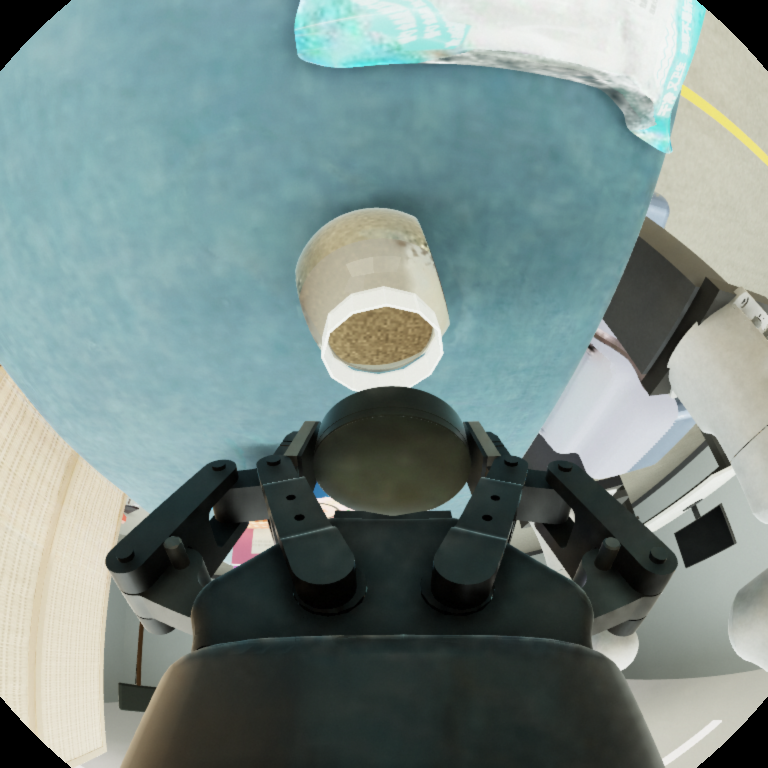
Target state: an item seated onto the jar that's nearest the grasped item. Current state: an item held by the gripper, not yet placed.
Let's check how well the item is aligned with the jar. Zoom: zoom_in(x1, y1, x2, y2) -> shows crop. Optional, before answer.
zoom_in(270, 280, 540, 550)
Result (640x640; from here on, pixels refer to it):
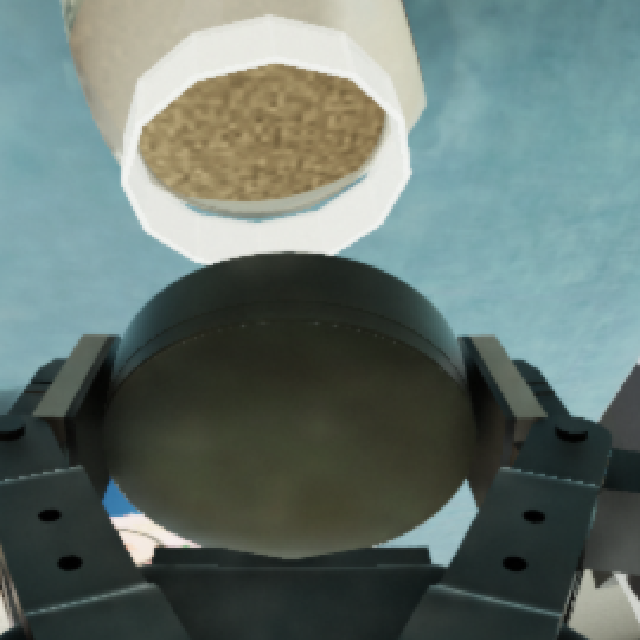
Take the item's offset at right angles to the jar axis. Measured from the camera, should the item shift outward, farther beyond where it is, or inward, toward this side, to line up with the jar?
Inward
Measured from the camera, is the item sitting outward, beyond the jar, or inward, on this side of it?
Outward
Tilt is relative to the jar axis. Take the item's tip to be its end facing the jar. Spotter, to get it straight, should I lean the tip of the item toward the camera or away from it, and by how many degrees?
Toward the camera, 13°
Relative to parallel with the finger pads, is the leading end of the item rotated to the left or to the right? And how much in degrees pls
0°
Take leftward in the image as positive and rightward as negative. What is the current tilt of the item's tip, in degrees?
-5°
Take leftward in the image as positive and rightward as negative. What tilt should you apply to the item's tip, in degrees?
5°
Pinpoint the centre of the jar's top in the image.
[268, 177]
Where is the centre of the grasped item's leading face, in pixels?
[289, 391]
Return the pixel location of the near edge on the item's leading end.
[275, 250]
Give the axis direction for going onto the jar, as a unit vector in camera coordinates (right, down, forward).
[-0.09, -0.75, 0.66]
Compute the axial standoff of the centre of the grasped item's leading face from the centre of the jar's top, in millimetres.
39
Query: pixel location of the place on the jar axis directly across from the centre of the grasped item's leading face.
[288, 336]
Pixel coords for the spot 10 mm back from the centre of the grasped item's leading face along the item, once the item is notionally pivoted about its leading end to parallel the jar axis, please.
[294, 438]
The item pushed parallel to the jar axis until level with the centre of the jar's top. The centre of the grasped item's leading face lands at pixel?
[270, 237]
